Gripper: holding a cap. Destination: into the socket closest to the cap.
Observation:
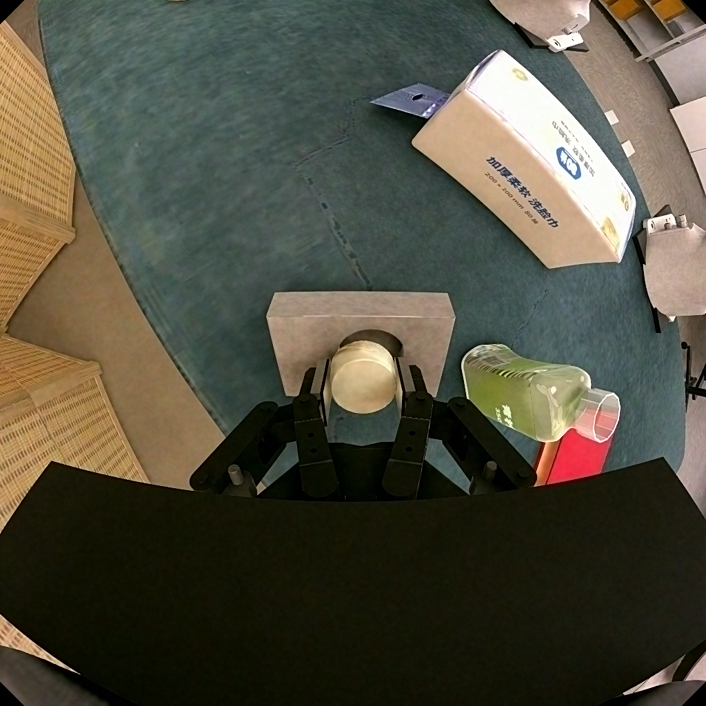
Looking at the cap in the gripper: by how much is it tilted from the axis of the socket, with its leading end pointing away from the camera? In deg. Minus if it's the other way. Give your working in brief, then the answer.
If it were straight, the cap would be seen about 47° from end-on
It's seen about 32° from end-on
Its tail end leans 47 - 32 = 15° toward the camera, so its leading end points away from the camera
=> 15
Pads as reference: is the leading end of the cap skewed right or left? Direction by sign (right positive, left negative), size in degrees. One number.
-2
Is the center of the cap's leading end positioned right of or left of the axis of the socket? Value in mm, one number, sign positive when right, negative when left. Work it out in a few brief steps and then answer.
Leading end at [362, 369], socket at [371, 355]
Gap along the axis ≈ 12.1 mm
Pushed straight in, it lands at [362, 355]
Its miss has a component of 8.4 px left
Scale that way ≈ 1.59 px/mm
Offset = 8.4 / 1.59 = 5.3 mm
=> -5.3
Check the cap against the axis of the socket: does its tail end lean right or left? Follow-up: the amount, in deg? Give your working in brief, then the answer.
Leading end at [362, 369]
20 mm back along its center line: [363, 388]
If it were straight, that would be at [362, 395]
The difference has a component of 1.6 px right
At about 1.8 px/mm, that's 1.6 / 1.8 = 0.9 mm
Its tail end leans asin(0.9 / 20) = 3° that way, so its leading end points left
=> right, 3°
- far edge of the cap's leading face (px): [363, 395]
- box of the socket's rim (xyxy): [337, 329, 404, 377]
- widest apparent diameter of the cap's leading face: 64 px
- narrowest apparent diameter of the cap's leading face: 54 px
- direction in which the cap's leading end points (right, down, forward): [-0.01, -0.48, 0.87]
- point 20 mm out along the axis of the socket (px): [371, 379]
